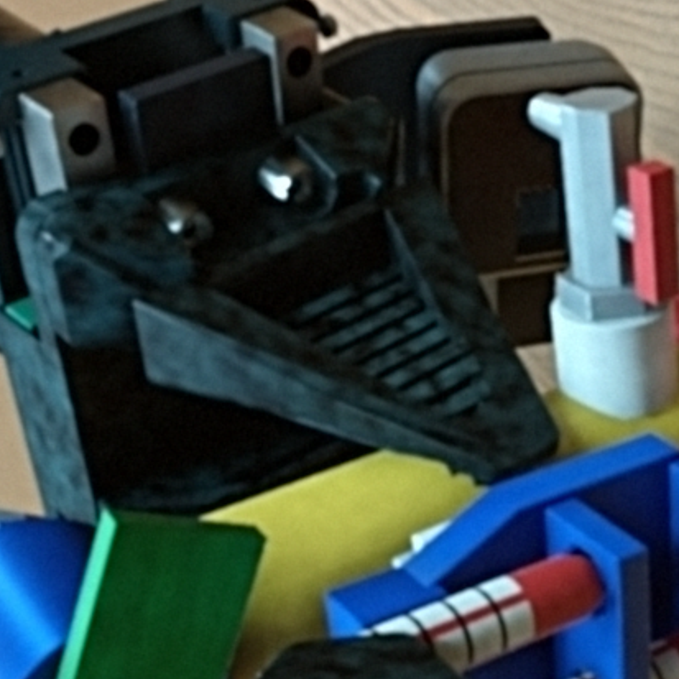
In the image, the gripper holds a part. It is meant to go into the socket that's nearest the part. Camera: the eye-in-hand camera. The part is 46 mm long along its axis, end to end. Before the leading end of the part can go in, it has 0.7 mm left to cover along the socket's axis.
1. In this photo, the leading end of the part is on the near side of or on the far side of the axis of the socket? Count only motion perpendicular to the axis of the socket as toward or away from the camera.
near side

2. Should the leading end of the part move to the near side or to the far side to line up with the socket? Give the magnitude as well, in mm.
3 mm to the far side

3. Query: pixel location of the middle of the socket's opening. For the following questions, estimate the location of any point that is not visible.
(585, 583)

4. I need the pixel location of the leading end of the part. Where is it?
(589, 580)

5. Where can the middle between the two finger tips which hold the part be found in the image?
(355, 671)

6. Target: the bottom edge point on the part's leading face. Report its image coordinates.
(600, 607)

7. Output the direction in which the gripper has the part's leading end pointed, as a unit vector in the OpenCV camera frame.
[0.79, -0.32, 0.52]

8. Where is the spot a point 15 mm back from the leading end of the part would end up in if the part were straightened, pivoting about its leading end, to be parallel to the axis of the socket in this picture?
(491, 619)

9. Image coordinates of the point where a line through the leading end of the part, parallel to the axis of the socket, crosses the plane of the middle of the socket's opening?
(594, 578)

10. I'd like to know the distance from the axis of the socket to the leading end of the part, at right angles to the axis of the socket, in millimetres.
3
